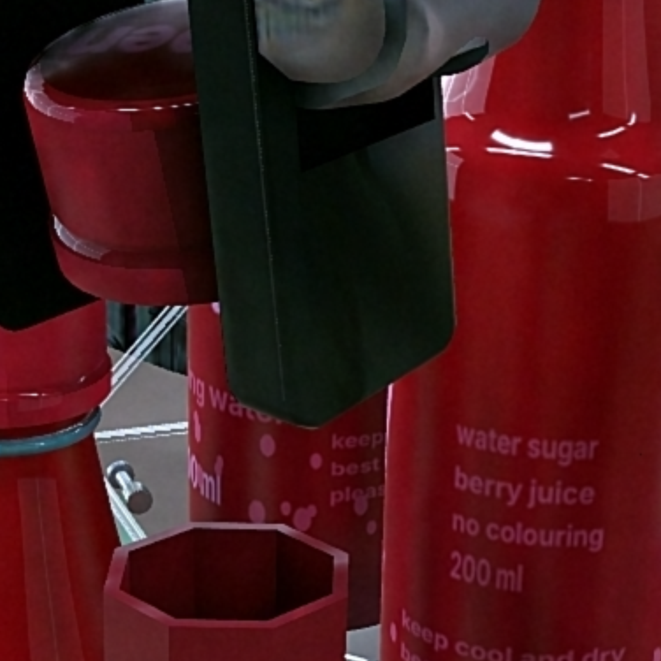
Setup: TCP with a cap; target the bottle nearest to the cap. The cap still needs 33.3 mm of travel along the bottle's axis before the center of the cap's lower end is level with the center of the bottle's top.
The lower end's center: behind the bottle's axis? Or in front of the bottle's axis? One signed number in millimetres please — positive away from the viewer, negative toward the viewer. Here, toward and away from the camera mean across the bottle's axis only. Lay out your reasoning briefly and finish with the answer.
Lower end at [221, 226], bottle at [228, 572]
Gap along the axis ≈ 33.3 mm
Pushed straight on, it lands at [220, 564]
Its miss has a component of 7.6 px away from the viewer
Scale that way ≈ 4.61 px/mm
Offset = 7.6 / 4.61 = 1.6 mm
=> 1.6
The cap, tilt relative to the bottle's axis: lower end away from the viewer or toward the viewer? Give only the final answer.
Away
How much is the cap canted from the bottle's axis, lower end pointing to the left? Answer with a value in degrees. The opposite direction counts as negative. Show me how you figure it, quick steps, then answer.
Lower end at [221, 226]
10 mm back along its center line: [199, 122]
If it were straight, that would be at [221, 115]
The difference has a component of 22.1 px to the left
At about 11.64 px/mm, that's 22.1 / 11.64 = 1.9 mm
Its top leans asin(1.9 / 10) = 11° that way, so its lower end points to the right
=> -11
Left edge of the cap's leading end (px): [58, 252]
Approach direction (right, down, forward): [-0.05, 0.93, 0.37]
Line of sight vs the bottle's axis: 64 deg
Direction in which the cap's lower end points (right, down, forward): [0.12, 0.84, 0.53]
